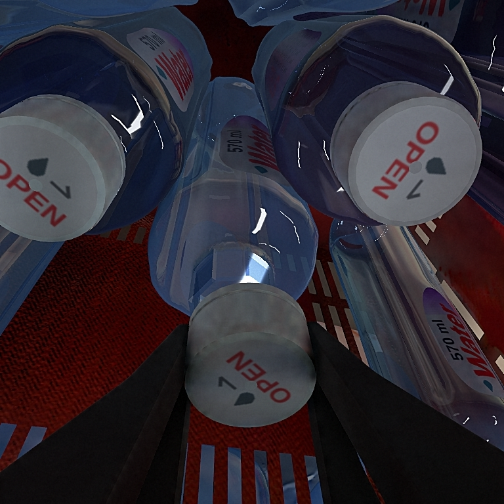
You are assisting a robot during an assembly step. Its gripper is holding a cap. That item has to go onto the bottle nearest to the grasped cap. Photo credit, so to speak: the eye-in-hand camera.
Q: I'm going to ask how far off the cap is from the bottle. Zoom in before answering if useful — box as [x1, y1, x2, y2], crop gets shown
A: [200, 250, 410, 460]
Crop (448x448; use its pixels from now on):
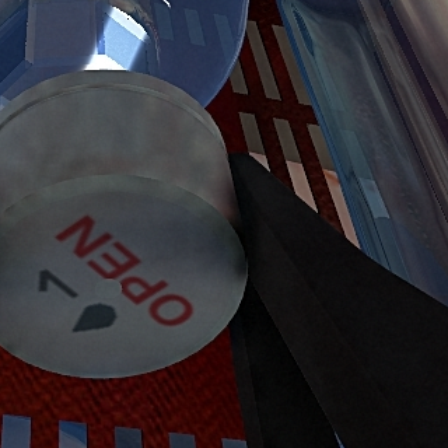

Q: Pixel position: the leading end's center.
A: [101, 172]

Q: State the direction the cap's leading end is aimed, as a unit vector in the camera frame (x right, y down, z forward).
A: [-0.05, -0.48, 0.87]

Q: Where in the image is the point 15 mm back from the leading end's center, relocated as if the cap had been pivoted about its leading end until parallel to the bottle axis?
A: [106, 262]

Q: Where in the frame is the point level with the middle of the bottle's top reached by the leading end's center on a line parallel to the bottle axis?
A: [99, 133]

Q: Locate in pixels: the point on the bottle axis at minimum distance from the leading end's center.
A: [71, 171]

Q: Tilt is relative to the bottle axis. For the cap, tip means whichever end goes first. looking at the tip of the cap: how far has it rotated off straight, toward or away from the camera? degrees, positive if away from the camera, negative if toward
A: +2.4°

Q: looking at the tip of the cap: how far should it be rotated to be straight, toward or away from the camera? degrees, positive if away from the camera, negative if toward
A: -2.4°

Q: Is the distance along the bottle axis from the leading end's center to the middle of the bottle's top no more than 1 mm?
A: no

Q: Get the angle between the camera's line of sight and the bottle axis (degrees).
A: 39.3°

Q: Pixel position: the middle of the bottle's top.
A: [71, 132]
